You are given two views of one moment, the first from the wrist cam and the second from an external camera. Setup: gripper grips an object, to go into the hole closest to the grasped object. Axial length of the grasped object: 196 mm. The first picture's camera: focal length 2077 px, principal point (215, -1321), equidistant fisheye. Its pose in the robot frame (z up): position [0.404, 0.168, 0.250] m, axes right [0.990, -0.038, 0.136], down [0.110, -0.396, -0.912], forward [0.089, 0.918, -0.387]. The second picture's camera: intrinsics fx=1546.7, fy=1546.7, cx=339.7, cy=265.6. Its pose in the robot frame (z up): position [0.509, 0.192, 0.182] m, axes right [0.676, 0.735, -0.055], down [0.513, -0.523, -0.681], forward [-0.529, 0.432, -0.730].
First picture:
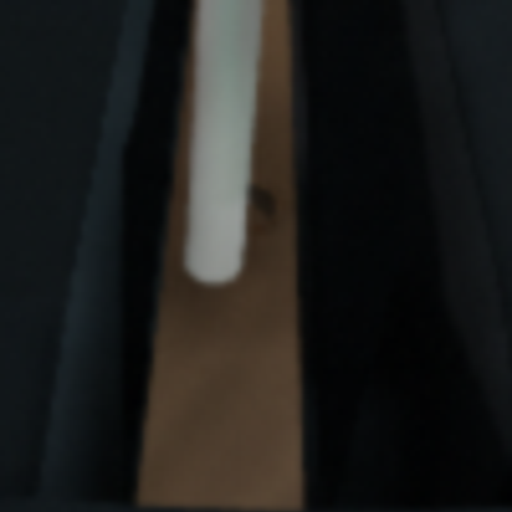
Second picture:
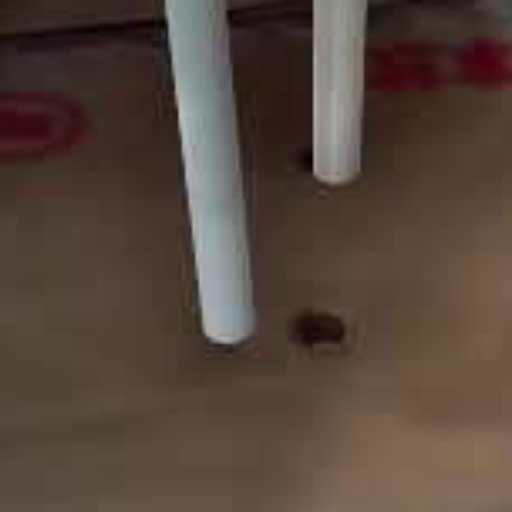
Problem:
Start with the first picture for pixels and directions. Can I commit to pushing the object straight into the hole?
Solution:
Not yet. Swing the object's tail end 8° right and 4° towards the camera, pivoting on its lower end. Move the object 1.1 mm right and 8.5 mm away from the camera. Then slide it straight in.
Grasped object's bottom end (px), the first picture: (213, 265)
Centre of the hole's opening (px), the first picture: (250, 205)
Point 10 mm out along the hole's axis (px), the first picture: (267, 159)
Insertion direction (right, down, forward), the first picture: [-0.14, 0.91, 0.39]
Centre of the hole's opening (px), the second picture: (322, 331)
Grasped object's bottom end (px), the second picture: (229, 331)
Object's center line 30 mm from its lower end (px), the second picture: (199, 46)
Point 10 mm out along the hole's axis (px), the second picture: (315, 258)
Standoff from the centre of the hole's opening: 3.1 mm
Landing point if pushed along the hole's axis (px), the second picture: (233, 353)
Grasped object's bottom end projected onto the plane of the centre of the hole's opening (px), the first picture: (208, 278)
